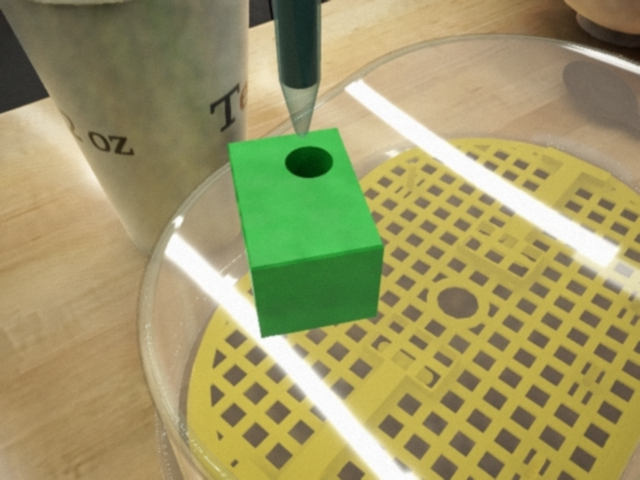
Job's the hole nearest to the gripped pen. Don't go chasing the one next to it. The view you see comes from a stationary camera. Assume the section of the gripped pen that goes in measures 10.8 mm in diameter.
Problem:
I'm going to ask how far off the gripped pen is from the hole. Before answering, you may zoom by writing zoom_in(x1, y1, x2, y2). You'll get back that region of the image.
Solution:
zoom_in(190, 0, 430, 240)
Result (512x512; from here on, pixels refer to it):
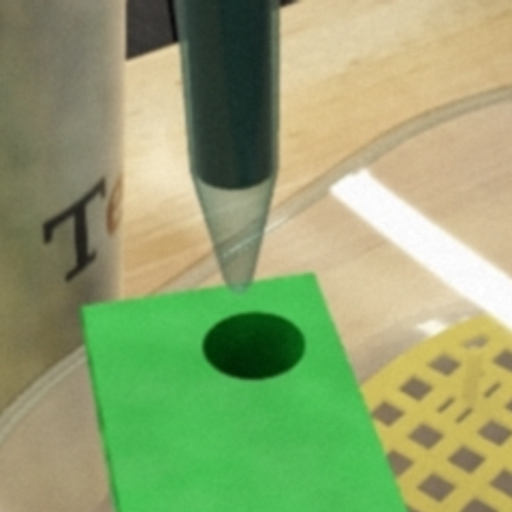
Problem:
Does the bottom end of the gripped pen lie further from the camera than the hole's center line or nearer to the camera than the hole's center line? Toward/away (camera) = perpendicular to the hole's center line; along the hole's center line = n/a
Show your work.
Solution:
Leading end at x=238, y=289, hole at x=254, y=345
Gap along the axis ≈ 6.5 mm
Pushed straight in, it lands at x=240, y=327
Its miss has a component of 17.6 px further from the camera
Scale that way ≈ 4.95 px/mm
Offset = 17.6 / 4.95 = 3.6 mm
Final answer: further
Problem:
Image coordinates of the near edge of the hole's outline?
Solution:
x=255, y=380
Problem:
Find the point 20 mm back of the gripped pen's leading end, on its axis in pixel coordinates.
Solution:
x=234, y=152
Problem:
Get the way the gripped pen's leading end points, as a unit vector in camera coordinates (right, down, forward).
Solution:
[0.00, 0.67, 0.74]
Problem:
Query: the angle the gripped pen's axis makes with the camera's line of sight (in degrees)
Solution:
52
